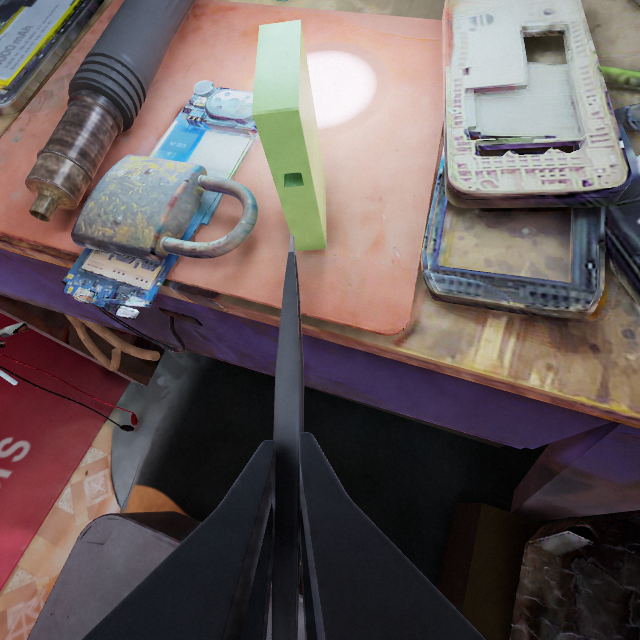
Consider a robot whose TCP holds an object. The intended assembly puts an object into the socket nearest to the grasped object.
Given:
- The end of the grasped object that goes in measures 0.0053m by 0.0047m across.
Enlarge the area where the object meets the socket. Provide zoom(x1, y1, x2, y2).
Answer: zoom(180, 80, 430, 330)
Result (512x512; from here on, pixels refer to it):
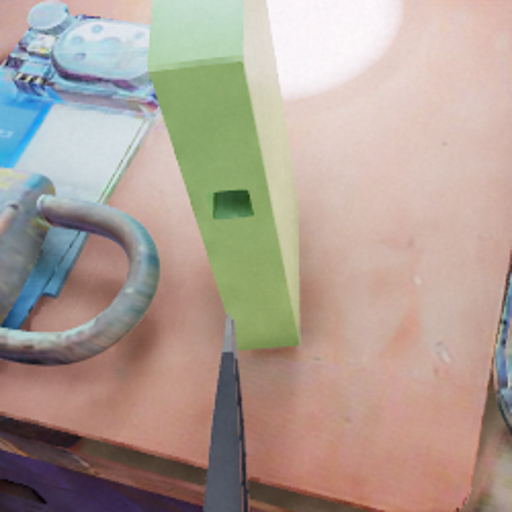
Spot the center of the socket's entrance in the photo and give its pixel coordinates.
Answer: [230, 204]
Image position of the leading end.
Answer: [230, 316]
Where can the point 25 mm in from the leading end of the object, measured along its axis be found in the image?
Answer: [227, 467]
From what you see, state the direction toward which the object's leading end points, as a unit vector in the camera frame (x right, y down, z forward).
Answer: [0.00, -0.95, 0.33]
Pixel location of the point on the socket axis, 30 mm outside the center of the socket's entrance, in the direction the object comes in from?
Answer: [226, 354]
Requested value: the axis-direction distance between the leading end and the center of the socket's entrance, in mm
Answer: 25 mm
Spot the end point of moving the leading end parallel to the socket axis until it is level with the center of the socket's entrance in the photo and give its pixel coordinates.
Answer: [234, 195]
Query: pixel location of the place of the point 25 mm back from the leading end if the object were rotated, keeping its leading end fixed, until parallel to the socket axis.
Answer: [226, 461]
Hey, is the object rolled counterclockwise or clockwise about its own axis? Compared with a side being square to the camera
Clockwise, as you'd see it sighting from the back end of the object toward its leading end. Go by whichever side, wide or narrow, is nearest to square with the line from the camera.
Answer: counterclockwise
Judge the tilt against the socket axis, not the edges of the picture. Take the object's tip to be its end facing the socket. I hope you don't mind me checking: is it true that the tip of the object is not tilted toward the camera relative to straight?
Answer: No
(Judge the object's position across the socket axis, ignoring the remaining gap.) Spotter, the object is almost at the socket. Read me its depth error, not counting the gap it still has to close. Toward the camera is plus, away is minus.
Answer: +2 mm
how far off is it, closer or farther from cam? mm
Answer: closer, 2 mm
